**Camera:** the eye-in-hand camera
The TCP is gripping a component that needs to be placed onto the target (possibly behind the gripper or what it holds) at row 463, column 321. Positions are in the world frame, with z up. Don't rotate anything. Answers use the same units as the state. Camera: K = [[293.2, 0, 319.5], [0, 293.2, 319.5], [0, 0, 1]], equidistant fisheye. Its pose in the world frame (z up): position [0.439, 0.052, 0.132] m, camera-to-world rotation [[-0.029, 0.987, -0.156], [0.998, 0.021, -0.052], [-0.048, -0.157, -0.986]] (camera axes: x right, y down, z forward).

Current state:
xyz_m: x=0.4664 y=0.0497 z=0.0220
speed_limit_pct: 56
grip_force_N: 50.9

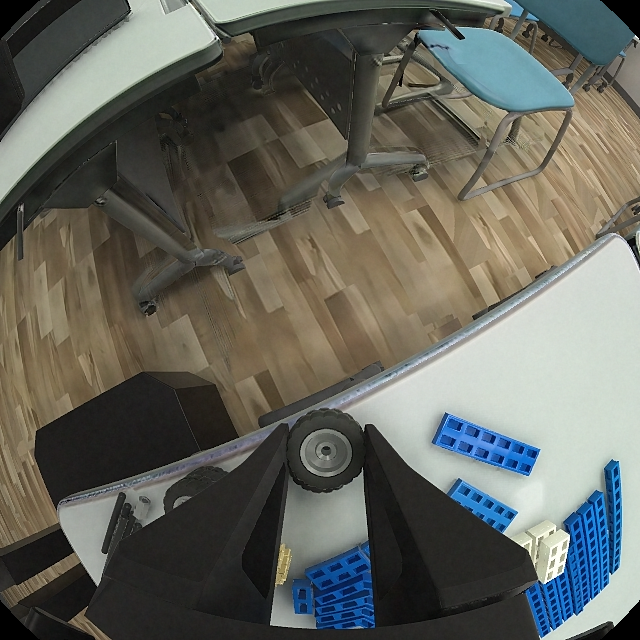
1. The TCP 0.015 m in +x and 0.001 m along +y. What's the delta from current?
x=0.0150 y=0.0010 z=0.0000
